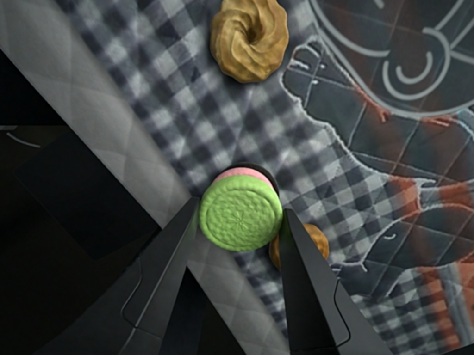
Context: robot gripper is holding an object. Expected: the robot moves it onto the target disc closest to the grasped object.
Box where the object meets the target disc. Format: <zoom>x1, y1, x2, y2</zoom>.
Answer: <zoom>160, 140, 310, 290</zoom>
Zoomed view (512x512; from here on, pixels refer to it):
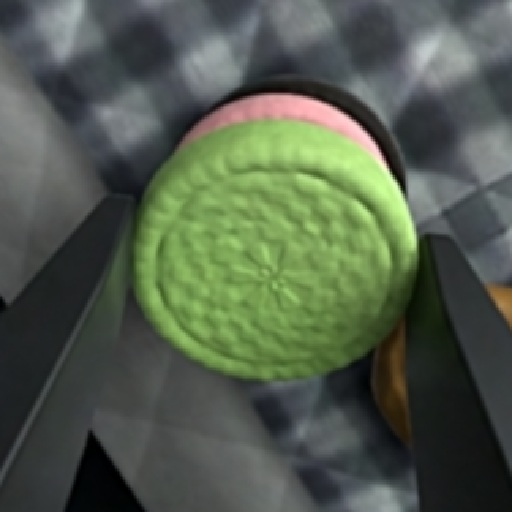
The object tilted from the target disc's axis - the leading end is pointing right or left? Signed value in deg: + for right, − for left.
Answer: 0.0
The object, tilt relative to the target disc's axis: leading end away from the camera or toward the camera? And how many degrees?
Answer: toward, 8.0°
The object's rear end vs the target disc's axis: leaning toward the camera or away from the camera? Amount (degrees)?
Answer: away, 8.0°
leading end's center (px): (272, 237)
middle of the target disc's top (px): (276, 227)
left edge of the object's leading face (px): (140, 236)
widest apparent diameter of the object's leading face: 266 px
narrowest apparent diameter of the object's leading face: 225 px
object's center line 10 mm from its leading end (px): (272, 277)
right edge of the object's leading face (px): (406, 238)
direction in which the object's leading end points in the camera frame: [0.02, -0.40, 0.91]
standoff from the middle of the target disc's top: 3 mm
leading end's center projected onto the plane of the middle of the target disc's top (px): (272, 228)
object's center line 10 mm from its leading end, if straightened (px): (272, 268)
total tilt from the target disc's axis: 8.0°
